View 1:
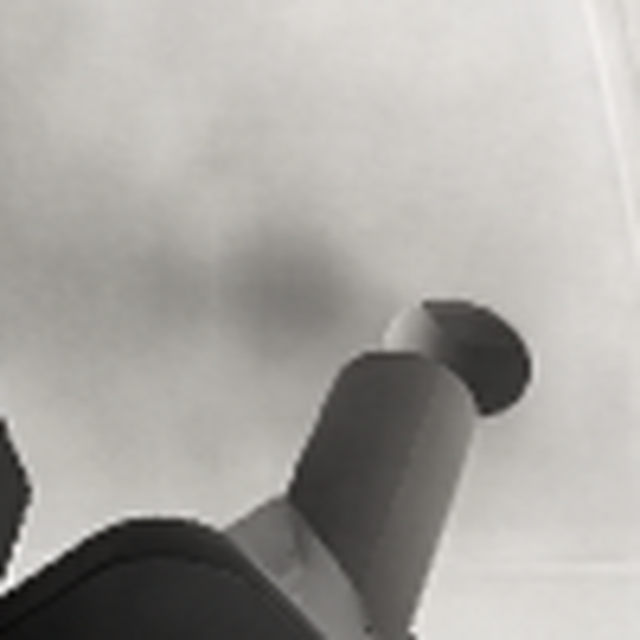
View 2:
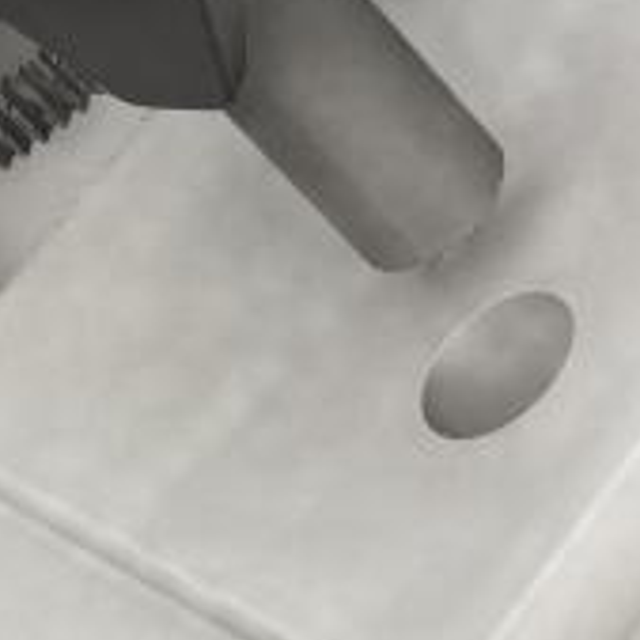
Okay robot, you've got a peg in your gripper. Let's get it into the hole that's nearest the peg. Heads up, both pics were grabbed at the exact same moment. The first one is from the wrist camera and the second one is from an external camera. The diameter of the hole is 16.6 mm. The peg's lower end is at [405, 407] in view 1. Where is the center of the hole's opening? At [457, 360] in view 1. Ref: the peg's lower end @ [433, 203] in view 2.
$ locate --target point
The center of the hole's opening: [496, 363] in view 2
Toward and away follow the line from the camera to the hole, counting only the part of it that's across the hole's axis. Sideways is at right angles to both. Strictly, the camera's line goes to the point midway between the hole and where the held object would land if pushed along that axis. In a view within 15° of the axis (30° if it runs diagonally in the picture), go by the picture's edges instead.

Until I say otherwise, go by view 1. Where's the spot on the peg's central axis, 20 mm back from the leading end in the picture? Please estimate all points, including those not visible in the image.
[356, 534]

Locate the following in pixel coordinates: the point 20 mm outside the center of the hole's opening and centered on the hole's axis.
[411, 473]

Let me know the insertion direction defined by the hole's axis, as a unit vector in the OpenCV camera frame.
[0.26, -0.47, 0.84]

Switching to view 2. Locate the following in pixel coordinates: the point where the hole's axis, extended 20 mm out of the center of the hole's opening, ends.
[370, 230]

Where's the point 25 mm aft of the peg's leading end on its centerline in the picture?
[270, 25]

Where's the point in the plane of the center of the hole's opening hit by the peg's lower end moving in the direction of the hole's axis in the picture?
[532, 312]

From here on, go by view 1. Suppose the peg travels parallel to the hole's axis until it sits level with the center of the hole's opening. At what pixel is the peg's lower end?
[443, 317]

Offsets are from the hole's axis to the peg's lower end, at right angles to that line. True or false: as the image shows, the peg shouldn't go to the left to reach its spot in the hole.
True

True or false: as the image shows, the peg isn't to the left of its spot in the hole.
False

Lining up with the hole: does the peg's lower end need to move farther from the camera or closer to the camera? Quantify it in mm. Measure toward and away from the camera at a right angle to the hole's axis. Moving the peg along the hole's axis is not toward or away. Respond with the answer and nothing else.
Farther, 5.0 mm

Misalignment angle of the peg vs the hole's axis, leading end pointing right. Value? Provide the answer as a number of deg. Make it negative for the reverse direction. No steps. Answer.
-1
